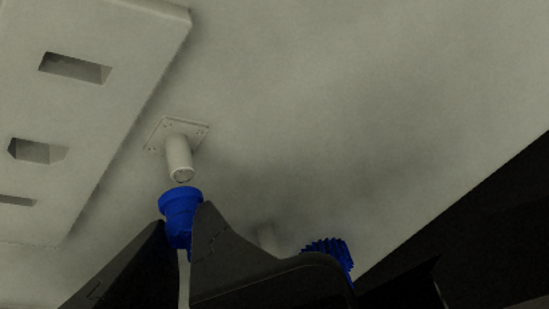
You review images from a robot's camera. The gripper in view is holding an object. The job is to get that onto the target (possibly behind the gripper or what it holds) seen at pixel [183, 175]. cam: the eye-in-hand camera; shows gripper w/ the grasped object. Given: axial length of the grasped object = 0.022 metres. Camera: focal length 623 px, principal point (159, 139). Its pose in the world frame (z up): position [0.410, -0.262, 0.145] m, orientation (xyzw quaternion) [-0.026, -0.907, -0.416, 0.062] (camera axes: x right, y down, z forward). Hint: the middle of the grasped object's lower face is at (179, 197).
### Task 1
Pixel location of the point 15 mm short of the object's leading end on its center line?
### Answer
(189, 239)
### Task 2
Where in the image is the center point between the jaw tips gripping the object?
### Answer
(189, 218)
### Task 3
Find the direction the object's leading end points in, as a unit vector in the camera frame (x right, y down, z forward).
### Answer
[-0.18, -0.80, 0.57]
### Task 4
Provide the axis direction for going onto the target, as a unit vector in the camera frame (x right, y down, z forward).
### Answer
[-0.13, -0.75, 0.65]
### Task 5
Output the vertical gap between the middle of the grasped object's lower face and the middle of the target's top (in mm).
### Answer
8 mm
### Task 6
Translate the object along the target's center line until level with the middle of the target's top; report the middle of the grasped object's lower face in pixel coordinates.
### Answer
(175, 177)
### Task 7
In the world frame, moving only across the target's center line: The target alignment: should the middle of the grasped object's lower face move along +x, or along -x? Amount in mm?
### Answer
-x, 2 mm
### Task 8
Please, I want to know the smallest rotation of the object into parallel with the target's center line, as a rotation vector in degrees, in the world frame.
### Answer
[5, 3, 0]
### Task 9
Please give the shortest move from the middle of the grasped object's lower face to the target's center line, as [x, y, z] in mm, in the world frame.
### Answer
[-2.4, -0.6, 0.0]
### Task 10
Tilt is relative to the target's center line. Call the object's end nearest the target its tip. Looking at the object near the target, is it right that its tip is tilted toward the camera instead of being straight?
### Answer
Yes
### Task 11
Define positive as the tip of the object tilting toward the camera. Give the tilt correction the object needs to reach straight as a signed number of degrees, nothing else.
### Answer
-5
